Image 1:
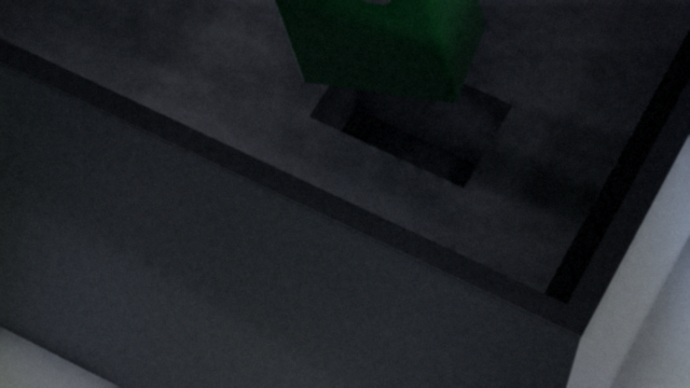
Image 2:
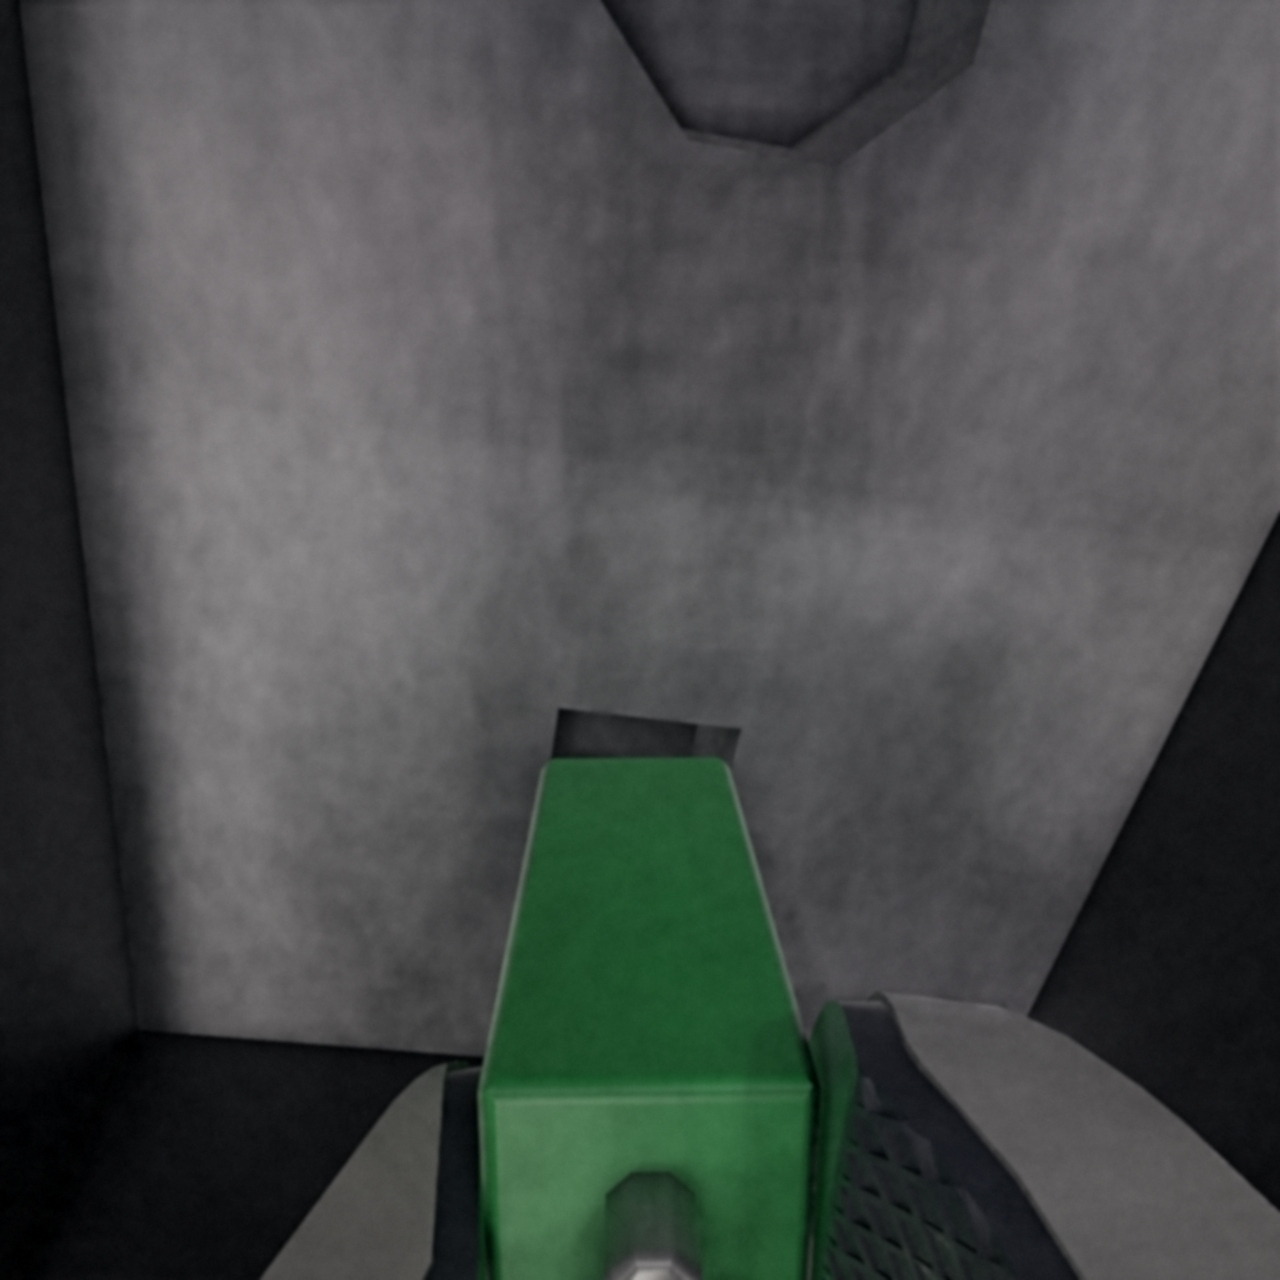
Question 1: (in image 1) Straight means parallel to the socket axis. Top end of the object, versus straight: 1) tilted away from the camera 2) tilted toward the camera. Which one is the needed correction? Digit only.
2
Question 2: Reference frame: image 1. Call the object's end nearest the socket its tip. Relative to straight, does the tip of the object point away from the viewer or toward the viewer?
toward
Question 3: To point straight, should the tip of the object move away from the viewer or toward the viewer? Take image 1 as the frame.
away
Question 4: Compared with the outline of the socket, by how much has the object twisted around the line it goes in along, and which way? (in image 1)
Anticlockwise, 9°.
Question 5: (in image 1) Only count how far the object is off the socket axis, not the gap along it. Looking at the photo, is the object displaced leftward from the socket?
Yes
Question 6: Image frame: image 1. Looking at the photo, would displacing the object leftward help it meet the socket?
No
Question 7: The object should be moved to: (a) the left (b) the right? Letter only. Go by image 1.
b
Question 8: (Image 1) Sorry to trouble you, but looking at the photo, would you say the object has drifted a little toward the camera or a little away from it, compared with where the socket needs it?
away
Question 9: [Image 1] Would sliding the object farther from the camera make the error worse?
Yes
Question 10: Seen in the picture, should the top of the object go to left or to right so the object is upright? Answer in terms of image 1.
right
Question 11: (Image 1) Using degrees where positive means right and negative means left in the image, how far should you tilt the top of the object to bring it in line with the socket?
15°
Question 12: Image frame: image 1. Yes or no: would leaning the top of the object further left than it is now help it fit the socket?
no
